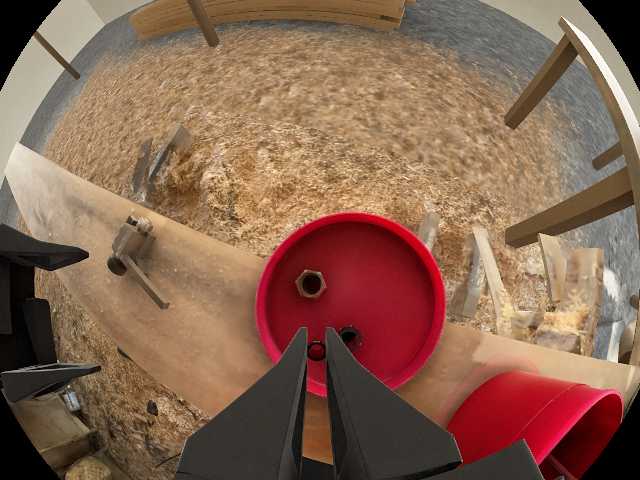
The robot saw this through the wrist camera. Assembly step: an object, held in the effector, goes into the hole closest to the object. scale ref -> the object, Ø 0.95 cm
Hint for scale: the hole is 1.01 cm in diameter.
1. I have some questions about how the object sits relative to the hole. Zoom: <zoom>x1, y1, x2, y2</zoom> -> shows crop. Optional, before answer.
<zoom>240, 260, 380, 400</zoom>
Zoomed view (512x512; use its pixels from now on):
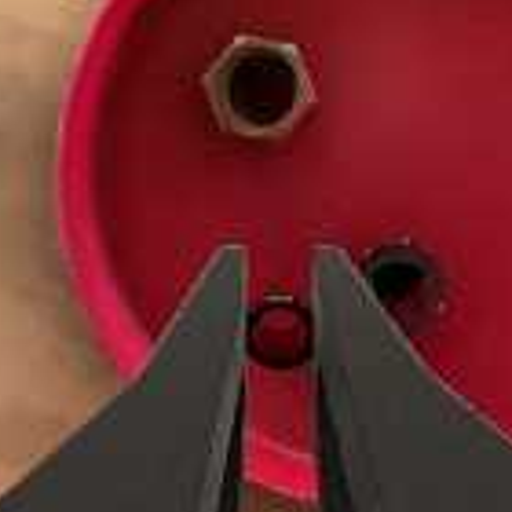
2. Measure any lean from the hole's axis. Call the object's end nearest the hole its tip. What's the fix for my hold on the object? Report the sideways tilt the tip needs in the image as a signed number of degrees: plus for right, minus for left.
6°
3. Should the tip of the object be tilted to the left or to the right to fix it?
The tip should be tilted to the right.
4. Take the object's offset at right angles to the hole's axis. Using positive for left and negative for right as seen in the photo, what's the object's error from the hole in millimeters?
+17.3 mm
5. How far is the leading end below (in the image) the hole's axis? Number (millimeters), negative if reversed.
-1.7
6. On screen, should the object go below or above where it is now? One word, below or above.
below
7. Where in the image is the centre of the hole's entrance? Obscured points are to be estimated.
(399, 292)
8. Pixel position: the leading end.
(279, 307)
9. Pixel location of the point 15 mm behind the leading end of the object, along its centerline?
(280, 334)
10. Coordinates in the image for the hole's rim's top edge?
(399, 261)
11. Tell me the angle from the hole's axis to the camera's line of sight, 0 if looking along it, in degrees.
12°
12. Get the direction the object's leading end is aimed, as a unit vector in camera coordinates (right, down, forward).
[-0.02, 0.20, 0.98]
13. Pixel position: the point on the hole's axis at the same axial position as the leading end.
(405, 319)
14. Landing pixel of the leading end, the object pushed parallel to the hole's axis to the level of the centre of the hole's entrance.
(290, 282)
